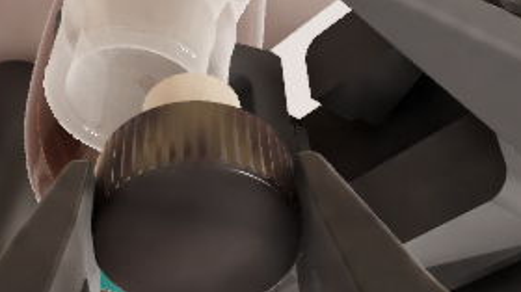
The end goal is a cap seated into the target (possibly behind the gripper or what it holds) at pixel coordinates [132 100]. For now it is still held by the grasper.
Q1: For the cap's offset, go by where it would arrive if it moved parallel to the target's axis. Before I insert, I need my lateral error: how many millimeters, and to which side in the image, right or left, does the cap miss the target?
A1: 9.4 mm, right
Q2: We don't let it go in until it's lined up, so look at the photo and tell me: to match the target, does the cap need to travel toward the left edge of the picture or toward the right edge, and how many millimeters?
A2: Toward the left edge, 9.4 mm
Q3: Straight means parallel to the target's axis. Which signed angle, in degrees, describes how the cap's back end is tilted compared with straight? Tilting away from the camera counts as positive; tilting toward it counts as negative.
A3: -8°
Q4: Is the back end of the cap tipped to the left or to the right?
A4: right
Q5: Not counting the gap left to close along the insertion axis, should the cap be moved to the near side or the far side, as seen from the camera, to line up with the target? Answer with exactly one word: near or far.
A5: far
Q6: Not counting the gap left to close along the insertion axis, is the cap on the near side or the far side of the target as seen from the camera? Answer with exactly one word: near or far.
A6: near
